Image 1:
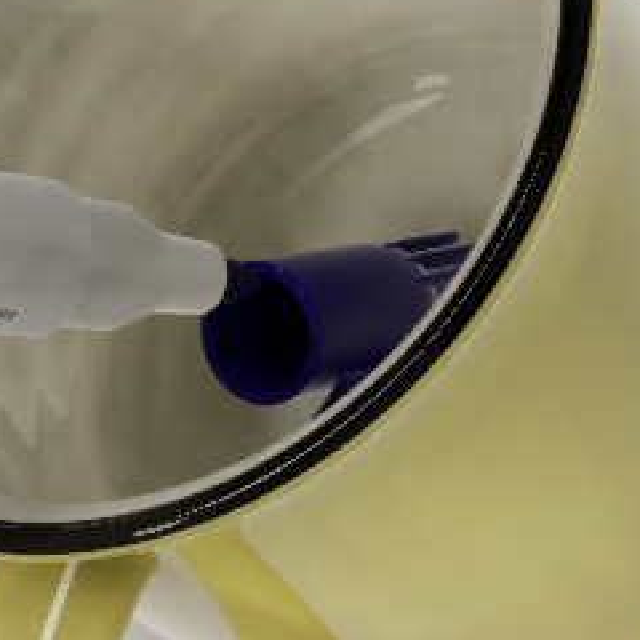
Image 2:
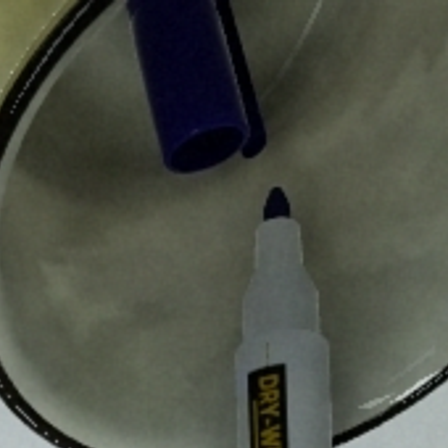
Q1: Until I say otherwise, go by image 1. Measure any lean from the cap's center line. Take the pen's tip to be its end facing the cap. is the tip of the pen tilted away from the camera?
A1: no

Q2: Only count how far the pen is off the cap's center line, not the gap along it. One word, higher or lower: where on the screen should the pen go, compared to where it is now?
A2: lower

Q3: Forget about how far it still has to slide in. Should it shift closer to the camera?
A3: No

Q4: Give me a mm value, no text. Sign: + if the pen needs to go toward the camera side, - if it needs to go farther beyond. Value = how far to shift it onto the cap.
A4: -11

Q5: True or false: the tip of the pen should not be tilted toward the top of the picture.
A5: False

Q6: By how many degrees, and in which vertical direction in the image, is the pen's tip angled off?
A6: 13° down
